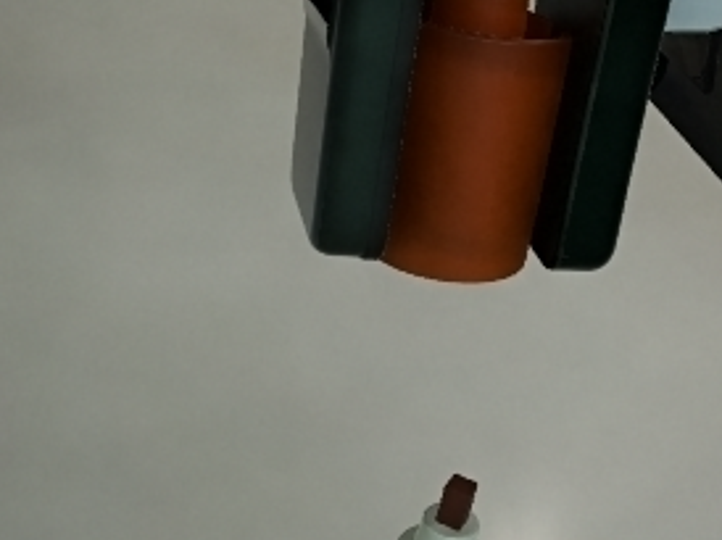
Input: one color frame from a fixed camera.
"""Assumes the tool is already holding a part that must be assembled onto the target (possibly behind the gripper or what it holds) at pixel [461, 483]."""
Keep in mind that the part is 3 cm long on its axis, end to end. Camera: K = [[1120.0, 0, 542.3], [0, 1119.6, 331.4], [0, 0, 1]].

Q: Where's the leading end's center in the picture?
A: (444, 249)
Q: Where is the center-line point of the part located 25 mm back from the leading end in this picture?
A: (478, 23)
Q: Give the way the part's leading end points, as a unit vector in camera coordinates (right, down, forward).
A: [-0.17, 0.89, 0.43]
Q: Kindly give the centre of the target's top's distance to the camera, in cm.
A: 14.7 cm
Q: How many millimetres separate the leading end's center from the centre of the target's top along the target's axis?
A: 34.0 mm
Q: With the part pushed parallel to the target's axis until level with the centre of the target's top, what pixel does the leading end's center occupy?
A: (386, 489)
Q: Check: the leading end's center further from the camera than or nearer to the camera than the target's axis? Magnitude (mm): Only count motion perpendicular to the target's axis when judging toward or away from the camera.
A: nearer, 4.9 mm
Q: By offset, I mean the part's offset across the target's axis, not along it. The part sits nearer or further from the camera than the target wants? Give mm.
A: Nearer, 4.9 mm.
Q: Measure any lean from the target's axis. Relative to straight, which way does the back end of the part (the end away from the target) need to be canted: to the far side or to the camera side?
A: Camera side
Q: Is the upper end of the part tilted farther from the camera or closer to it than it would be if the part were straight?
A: farther
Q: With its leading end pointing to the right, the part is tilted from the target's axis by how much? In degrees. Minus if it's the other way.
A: 5
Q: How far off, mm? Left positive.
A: 9.1 mm
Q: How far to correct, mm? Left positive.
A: -9.1 mm
